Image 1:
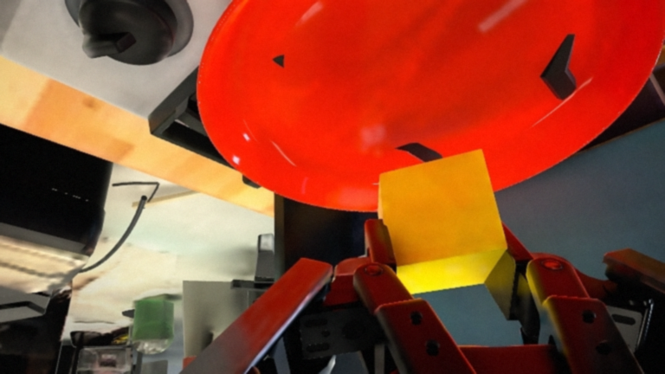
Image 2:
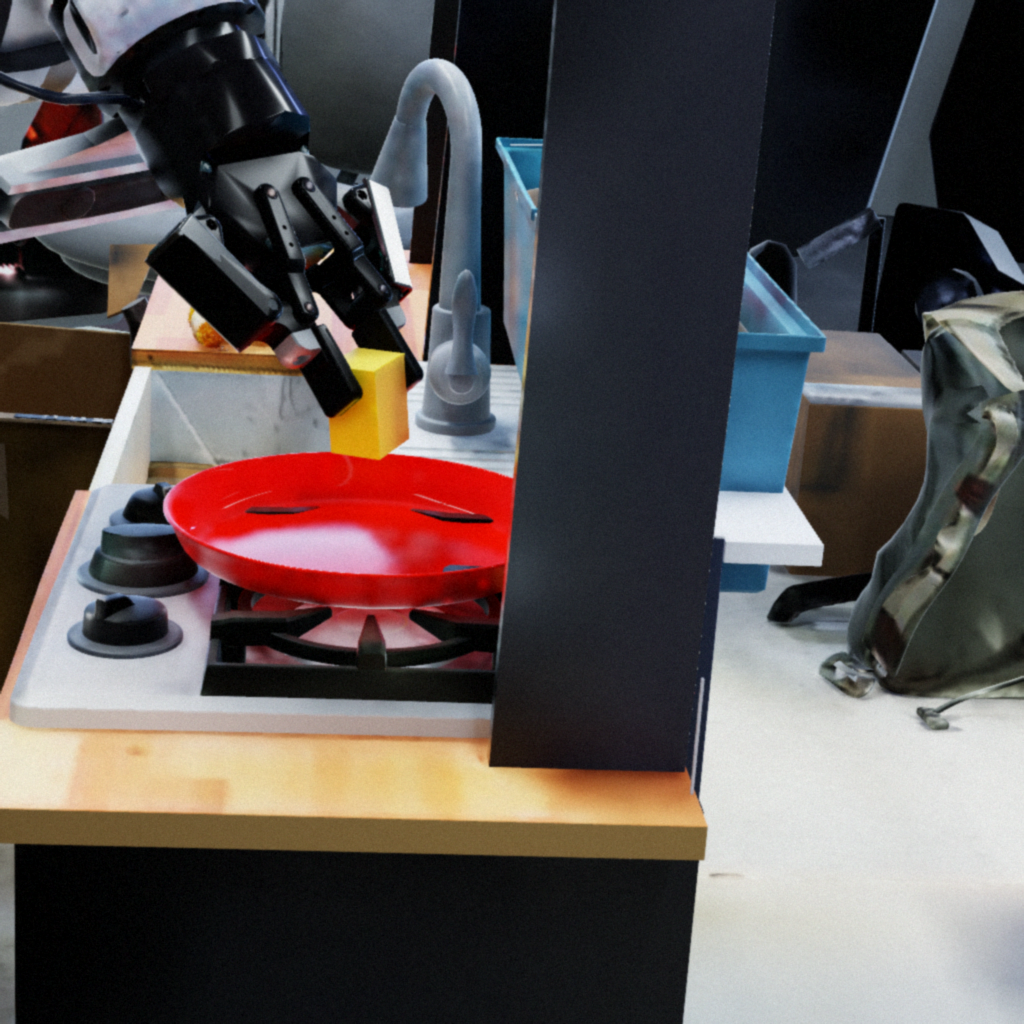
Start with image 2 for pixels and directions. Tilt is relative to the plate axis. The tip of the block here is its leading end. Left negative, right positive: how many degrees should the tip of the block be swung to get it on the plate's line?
-6.0°
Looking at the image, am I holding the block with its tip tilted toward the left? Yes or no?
No
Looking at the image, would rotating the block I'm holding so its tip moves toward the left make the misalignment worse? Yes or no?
No
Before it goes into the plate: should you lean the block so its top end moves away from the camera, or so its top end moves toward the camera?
toward
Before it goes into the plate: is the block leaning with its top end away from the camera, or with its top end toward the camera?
away
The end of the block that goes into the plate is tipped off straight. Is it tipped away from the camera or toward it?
toward
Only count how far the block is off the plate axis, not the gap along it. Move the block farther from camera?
Yes
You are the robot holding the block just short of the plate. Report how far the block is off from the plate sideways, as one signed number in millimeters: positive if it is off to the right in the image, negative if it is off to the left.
+0.7 mm
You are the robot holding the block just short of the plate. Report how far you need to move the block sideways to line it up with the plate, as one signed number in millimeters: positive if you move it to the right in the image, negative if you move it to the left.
-0.7 mm
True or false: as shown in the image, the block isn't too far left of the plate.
True
